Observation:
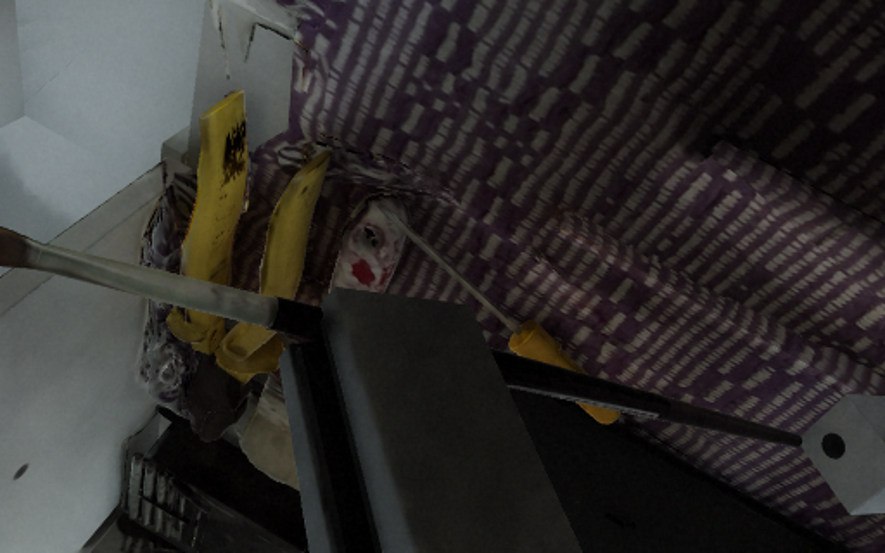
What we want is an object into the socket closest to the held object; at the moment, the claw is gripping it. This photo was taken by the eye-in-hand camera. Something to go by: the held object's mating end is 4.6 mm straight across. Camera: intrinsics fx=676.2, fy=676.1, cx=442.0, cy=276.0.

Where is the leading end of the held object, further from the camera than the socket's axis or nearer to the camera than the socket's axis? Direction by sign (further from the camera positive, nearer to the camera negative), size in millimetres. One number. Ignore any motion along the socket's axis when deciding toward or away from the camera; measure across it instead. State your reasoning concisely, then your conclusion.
Leading end at [798, 441], socket at [833, 445]
Gap along the axis ≈ 4.4 mm
Pushed straight in, it lands at [810, 441]
Its miss has a component of 22.1 px further from the camera
Scale that way ≈ 3.74 px/mm
Offset = 22.1 / 3.74 = 5.9 mm
So: 5.9
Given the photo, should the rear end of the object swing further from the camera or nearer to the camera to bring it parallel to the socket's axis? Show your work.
Leading end at [798, 441]
50 mm back along its center line: [667, 409]
If it were straight, that would be at [635, 439]
The difference has a component of 28.7 px nearer to the camera
At about 3.26 px/mm, that's 28.7 / 3.26 = 8.8 mm
Its rear end leans asin(8.8 / 50) = 10° that way, so its leading end points further from the camera
So: further
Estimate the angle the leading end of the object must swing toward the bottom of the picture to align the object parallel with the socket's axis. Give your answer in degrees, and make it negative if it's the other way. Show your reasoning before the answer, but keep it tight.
Leading end at [798, 441]
50 mm back along its center line: [667, 409]
If it were straight, that would be at [635, 439]
The difference has a component of 29.4 px toward the top of the picture
At about 4.86 px/mm, that's 29.4 / 4.86 = 6.0 mm
Its rear end leans asin(6.0 / 50) = 7° that way, so its leading end points toward the bottom of the picture
So: -7
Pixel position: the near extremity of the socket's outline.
[844, 446]
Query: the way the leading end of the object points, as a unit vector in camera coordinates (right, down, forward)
[0.81, 0.26, 0.52]
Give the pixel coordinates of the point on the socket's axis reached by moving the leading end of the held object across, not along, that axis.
[820, 445]
